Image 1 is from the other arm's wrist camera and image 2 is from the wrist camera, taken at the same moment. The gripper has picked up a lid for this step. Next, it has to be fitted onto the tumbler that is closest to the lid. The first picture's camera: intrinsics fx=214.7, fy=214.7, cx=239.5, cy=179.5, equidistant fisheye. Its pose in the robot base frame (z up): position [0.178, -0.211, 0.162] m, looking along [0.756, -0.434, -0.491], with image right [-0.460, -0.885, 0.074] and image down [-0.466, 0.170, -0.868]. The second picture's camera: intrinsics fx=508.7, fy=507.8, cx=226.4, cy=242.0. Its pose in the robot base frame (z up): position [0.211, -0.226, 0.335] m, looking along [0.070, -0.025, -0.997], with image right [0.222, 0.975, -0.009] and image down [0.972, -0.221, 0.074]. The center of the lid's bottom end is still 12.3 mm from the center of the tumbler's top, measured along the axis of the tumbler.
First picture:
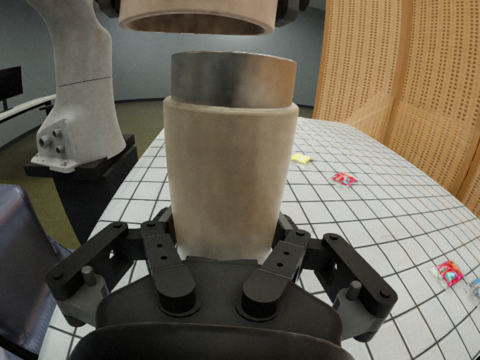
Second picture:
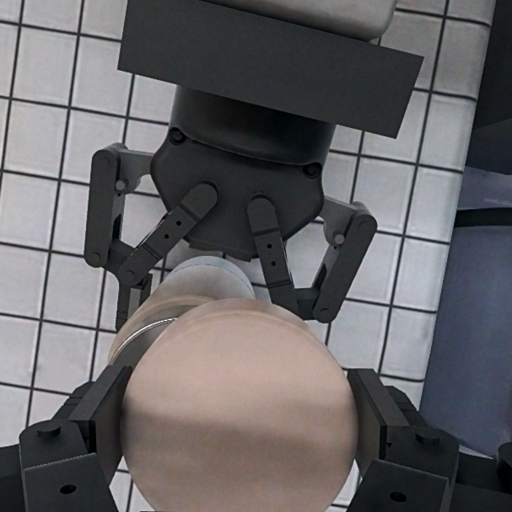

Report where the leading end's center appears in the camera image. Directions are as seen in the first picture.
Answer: [196, 26]
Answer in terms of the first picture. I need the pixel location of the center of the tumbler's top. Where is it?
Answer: [234, 56]
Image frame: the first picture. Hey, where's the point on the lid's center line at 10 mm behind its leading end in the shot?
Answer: [198, 4]
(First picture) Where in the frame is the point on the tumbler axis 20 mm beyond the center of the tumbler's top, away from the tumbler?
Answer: [237, 15]
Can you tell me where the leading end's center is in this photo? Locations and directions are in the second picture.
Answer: [239, 398]
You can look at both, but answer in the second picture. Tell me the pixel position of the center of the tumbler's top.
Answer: [184, 398]
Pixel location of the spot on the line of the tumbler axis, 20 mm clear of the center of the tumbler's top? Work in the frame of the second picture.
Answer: [178, 424]
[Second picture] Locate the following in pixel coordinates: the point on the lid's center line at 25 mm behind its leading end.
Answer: [238, 430]
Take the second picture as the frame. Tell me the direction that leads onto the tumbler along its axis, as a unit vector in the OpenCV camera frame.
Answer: [0.01, -0.07, 1.00]
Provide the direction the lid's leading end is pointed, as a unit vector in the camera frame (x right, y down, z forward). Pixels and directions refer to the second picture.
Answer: [0.03, -0.02, 1.00]
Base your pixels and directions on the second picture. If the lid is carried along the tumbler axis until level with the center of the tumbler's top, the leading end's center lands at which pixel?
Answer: [238, 385]
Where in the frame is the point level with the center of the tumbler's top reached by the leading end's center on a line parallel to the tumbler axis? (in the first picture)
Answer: [194, 53]
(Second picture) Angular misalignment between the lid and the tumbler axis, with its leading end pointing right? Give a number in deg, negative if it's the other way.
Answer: 2
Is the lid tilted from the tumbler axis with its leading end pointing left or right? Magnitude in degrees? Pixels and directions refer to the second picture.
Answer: right, 2°
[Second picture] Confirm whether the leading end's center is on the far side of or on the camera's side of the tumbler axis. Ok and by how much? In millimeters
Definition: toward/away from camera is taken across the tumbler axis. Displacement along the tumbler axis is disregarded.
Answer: camera's side, 6.7 mm
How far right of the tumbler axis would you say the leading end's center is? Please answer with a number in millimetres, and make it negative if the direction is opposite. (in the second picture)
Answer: 17.7
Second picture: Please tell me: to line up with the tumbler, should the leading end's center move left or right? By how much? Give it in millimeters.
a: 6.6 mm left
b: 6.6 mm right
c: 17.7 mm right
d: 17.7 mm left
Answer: d
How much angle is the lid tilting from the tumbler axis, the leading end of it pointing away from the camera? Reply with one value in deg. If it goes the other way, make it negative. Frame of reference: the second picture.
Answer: 3
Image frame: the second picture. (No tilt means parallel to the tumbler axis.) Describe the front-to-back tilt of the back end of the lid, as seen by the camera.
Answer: Leaning toward the camera
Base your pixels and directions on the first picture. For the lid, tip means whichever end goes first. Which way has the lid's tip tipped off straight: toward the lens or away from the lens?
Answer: Away from the lens, by 3°.
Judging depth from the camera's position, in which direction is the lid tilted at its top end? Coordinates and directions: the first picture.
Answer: Toward the camera's position
